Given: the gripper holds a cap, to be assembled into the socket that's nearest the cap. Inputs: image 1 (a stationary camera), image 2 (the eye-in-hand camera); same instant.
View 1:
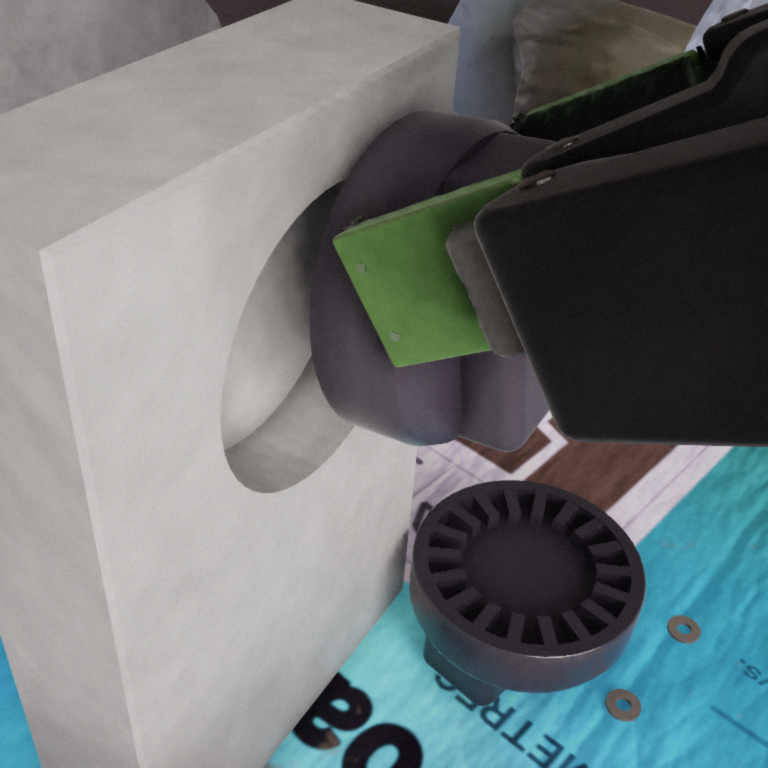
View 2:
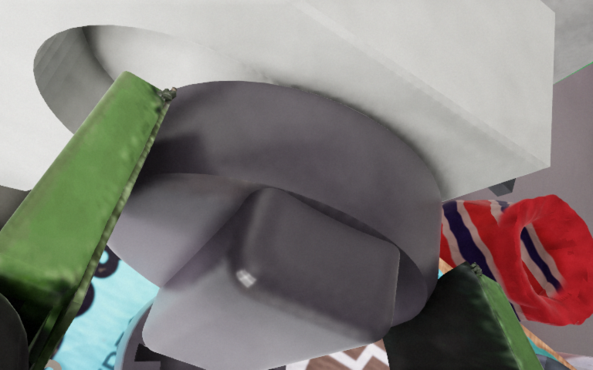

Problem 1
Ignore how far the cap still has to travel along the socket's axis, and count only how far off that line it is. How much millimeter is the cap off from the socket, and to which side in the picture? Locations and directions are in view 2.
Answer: 19.4 mm to the right
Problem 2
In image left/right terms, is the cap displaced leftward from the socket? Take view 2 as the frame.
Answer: No
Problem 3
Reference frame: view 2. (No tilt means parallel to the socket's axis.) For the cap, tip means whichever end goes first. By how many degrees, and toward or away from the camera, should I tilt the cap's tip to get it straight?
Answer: 8 degrees, toward the camera.
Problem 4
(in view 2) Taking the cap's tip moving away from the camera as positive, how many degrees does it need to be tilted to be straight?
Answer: -8°
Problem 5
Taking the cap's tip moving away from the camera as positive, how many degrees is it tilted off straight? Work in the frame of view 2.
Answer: 8°
